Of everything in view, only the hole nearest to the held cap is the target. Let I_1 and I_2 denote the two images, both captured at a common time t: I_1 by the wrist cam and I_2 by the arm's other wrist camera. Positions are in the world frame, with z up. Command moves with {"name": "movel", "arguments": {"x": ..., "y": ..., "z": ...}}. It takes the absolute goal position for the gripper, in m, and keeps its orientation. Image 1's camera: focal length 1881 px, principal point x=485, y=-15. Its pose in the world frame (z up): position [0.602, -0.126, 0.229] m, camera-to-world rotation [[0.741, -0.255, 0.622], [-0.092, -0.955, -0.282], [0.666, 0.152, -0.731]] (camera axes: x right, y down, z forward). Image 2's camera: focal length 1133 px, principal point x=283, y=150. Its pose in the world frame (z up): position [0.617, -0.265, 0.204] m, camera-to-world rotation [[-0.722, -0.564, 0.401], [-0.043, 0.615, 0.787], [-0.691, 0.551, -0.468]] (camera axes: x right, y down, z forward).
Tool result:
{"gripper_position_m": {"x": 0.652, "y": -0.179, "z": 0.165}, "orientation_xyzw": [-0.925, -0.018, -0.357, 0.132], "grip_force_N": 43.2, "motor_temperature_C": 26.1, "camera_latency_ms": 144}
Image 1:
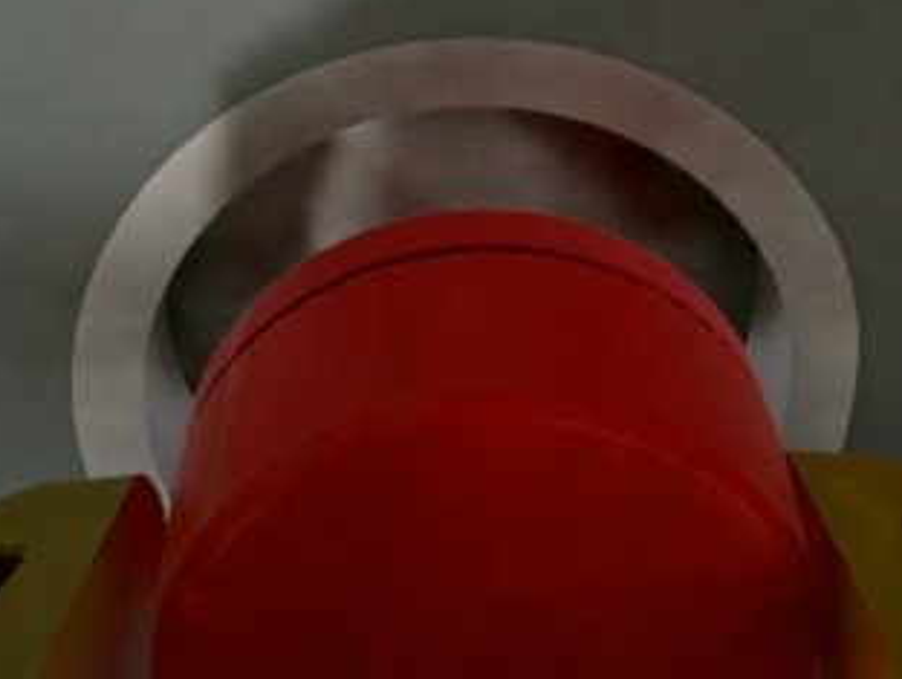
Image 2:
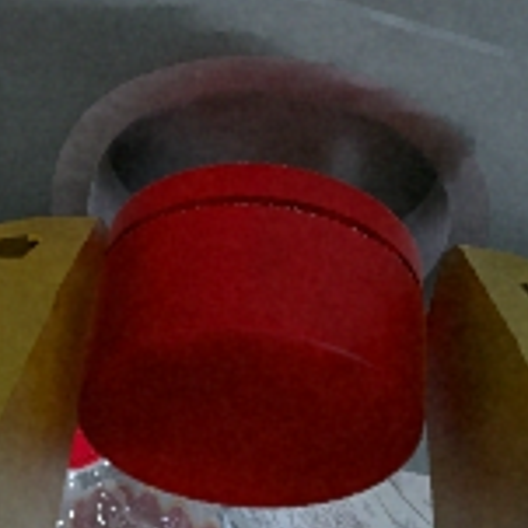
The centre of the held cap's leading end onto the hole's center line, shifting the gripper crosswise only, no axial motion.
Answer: {"name": "movel", "arguments": {"x": 0.652, "y": -0.179, "z": 0.165}}
